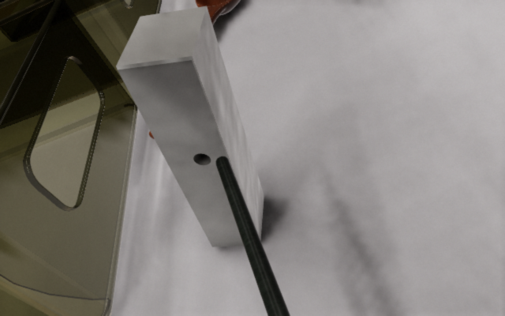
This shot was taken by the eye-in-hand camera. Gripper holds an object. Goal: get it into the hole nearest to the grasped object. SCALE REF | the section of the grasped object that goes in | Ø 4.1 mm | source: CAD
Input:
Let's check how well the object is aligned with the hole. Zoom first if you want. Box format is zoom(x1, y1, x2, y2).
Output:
zoom(120, 110, 260, 250)
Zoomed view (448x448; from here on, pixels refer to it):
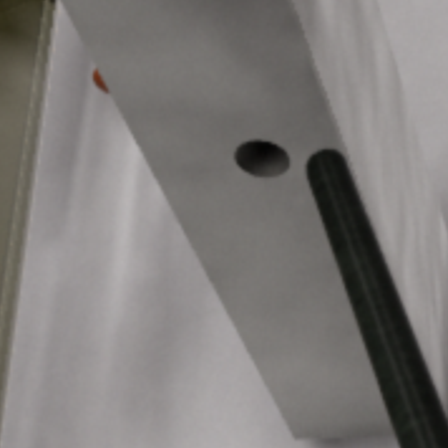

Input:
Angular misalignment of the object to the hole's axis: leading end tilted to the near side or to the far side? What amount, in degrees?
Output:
8° to the far side

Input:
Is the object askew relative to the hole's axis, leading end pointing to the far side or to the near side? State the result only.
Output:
Far side

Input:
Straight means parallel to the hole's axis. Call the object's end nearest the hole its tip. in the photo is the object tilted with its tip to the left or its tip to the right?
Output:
left

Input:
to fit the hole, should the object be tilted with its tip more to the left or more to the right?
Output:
right

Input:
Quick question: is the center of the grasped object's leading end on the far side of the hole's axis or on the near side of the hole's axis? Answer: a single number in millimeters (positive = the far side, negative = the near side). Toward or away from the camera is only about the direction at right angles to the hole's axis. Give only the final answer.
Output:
-7

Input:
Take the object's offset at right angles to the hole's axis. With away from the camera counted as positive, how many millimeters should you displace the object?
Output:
7 mm
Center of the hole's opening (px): x=262, y=159
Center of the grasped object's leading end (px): x=323, y=158
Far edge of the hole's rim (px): x=259, y=176
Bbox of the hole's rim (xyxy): [234, 140, 290, 177]
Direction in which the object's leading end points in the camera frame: [-0.30, -0.67, 0.68]
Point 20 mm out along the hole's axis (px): x=225, y=335
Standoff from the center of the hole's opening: 4 mm
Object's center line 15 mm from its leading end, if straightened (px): x=300, y=295
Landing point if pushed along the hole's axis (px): x=329, y=125
